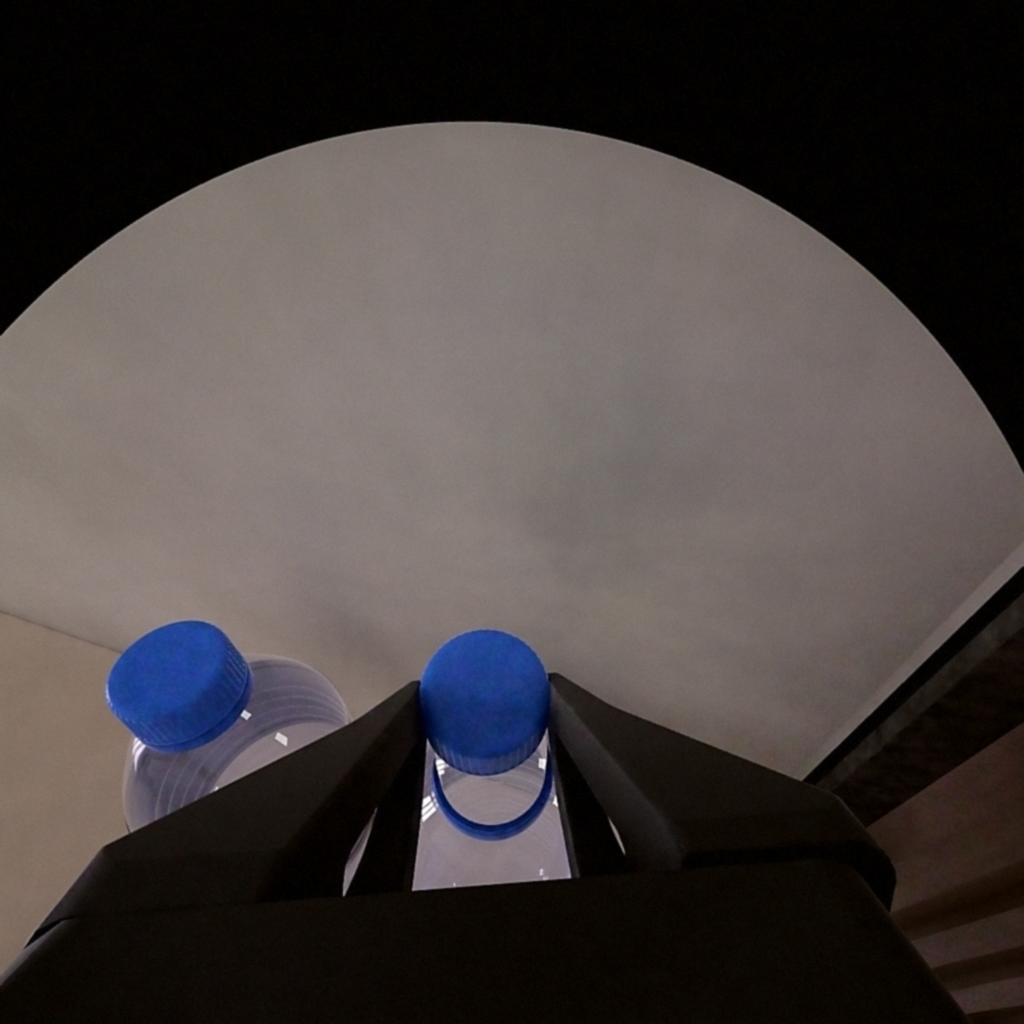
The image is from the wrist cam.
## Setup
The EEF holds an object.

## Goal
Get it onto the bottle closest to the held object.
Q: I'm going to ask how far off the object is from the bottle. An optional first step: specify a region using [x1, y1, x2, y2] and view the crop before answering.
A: [320, 580, 630, 890]
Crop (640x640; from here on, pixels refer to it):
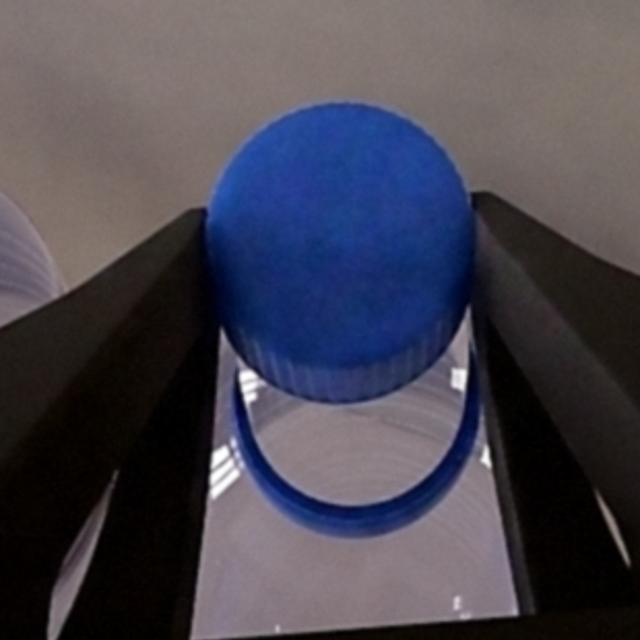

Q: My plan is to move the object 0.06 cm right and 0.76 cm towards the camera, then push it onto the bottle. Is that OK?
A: No. Swing the object's upper end 7° away from the camera, pivoting on its leading end. Then make that move, and slide it straight on.

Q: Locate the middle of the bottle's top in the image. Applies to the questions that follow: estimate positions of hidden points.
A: [353, 346]

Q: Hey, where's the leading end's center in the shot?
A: [342, 263]

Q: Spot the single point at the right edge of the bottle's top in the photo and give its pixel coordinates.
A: [468, 334]

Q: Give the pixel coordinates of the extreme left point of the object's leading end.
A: [211, 275]

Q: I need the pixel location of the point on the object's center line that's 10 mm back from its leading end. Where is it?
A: [340, 231]

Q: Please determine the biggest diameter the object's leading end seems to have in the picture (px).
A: 267

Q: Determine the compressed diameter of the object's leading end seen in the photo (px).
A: 258

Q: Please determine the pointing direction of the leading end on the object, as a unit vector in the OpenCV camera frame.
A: [-0.01, 0.63, 0.77]

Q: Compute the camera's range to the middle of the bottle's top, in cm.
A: 13.2 cm

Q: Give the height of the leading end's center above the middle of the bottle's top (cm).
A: 0.42

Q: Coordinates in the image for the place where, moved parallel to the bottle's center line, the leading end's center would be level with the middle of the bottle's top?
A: [344, 280]

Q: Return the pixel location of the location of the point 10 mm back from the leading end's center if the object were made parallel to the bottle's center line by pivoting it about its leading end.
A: [339, 220]
